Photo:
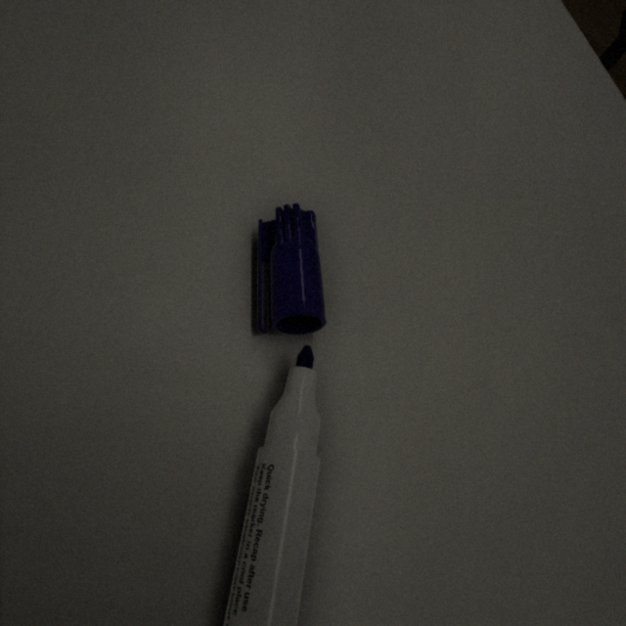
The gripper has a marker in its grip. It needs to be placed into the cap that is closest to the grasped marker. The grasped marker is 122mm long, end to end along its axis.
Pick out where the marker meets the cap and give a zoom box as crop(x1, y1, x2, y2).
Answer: crop(200, 290, 400, 490)
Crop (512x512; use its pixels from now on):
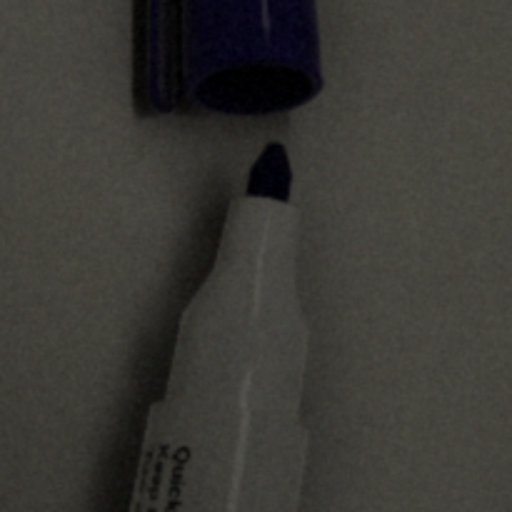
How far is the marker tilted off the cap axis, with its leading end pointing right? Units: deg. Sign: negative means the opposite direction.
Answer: +12
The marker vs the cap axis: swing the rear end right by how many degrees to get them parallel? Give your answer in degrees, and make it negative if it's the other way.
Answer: +12
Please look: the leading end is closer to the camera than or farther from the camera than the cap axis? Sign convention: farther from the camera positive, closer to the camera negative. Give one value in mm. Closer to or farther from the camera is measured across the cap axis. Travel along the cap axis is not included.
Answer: -5
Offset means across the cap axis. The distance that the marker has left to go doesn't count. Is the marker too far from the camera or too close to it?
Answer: Too close to the camera, by 5 mm.
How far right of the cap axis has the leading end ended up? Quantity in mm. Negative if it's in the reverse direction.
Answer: +2
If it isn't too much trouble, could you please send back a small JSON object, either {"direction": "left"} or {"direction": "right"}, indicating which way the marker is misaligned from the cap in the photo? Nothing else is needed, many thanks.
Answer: {"direction": "right"}
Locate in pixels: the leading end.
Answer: [276, 142]
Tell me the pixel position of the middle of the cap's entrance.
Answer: [254, 89]
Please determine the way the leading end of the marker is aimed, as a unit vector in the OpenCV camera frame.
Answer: [0.15, -0.88, 0.45]
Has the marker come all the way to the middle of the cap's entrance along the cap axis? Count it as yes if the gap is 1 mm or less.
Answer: no
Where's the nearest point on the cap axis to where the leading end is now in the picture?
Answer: [258, 161]
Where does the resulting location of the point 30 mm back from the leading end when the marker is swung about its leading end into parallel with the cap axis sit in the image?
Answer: [296, 440]
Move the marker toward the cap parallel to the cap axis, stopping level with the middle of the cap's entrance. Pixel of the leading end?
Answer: [271, 68]
